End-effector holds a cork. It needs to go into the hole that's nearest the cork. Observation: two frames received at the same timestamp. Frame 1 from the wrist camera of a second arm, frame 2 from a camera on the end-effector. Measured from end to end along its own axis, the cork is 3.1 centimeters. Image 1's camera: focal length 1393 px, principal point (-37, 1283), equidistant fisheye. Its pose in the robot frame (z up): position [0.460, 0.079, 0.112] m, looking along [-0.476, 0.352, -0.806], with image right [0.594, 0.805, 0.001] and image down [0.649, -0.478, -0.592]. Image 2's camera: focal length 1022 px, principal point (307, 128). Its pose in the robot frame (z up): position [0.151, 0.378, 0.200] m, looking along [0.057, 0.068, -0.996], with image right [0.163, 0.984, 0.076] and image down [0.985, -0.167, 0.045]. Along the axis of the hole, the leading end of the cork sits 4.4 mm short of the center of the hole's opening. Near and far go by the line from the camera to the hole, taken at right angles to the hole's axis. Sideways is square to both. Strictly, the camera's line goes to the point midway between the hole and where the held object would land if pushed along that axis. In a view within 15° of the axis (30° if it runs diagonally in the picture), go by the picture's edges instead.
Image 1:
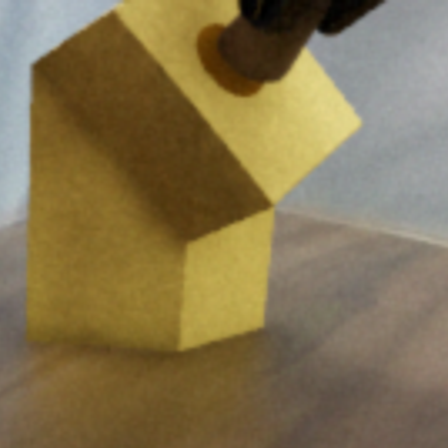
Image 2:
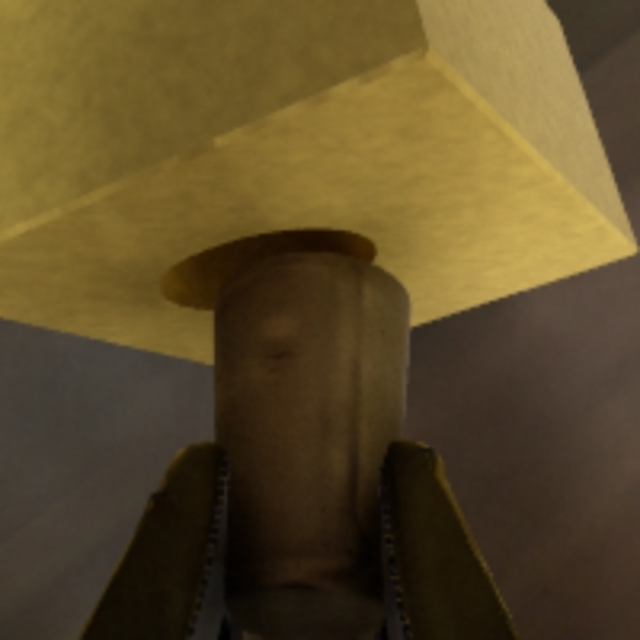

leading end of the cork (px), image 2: (312, 306)
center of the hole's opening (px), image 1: (231, 60)
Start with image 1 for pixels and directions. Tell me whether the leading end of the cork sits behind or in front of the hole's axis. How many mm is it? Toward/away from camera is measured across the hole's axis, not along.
4 mm behind
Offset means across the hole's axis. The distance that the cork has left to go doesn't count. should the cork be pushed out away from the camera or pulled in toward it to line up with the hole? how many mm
pulled in toward the camera, 4 mm
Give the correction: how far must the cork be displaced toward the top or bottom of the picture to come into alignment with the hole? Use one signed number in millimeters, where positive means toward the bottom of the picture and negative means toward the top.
-2 mm
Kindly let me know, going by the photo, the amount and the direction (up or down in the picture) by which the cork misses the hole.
Down, 2 mm
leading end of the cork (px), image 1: (252, 55)
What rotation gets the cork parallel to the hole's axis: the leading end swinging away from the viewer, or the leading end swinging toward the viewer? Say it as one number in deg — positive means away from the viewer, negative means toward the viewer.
-5
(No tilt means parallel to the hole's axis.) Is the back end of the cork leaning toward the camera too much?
Yes
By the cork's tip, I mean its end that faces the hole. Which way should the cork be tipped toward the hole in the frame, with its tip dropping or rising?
rising
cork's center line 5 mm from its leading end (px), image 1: (260, 45)
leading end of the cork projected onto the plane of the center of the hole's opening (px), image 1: (241, 61)
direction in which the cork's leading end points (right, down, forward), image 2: [0.02, -0.75, 0.66]
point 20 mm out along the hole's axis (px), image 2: (302, 463)
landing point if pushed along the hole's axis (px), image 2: (305, 266)
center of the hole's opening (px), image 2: (269, 272)
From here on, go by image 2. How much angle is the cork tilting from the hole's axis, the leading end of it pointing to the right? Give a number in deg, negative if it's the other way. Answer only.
11
